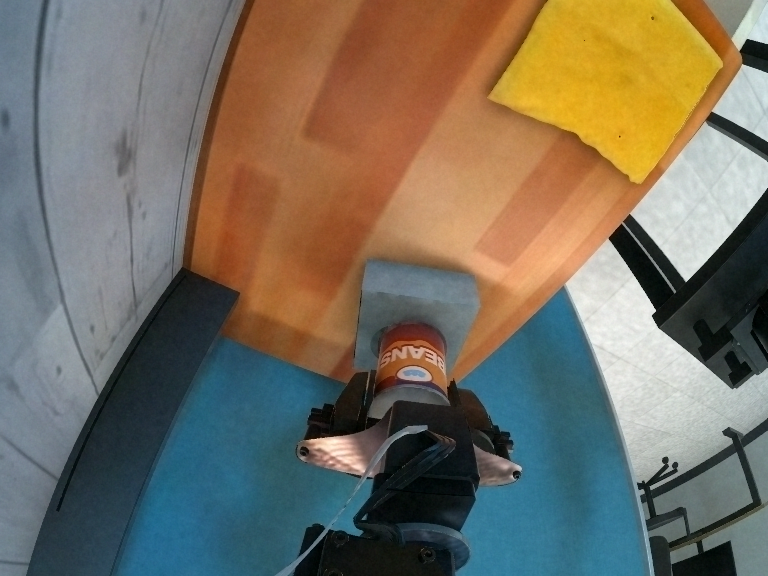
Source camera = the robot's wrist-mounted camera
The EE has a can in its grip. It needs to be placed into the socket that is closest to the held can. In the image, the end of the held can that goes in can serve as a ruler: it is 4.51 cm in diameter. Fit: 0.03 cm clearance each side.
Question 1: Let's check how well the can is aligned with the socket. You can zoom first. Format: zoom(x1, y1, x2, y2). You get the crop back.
zoom(330, 300, 520, 490)
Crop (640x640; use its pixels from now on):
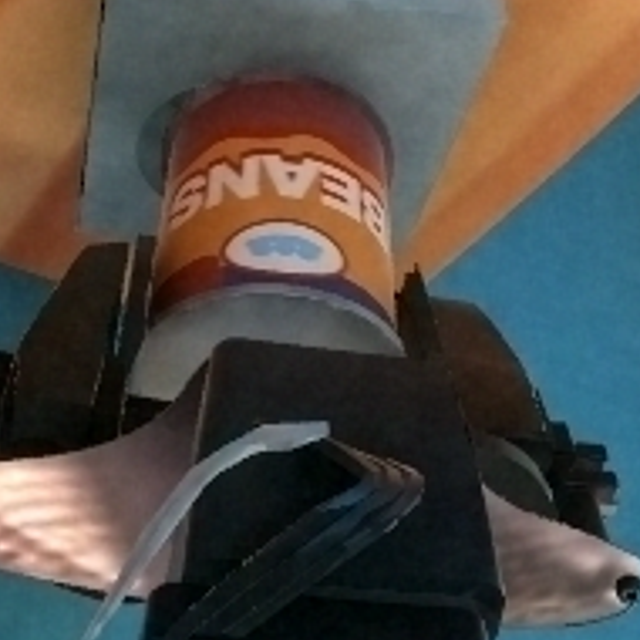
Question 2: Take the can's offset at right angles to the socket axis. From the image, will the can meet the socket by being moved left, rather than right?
Yes
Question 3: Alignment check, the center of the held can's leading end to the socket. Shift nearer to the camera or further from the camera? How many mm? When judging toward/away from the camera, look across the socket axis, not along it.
Further, 5.1 mm
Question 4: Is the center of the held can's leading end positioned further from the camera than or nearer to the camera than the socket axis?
Nearer
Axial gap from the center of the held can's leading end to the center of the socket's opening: 4.9 mm
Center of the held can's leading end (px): (277, 161)
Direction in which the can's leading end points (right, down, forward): [0.09, -0.50, 0.86]
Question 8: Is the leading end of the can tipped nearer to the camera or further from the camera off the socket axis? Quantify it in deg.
Further, 11°
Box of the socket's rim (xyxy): [136, 79, 363, 225]
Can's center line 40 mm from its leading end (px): (271, 310)
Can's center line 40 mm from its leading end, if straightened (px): (273, 337)
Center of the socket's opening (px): (249, 157)
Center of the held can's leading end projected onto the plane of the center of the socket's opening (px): (277, 142)
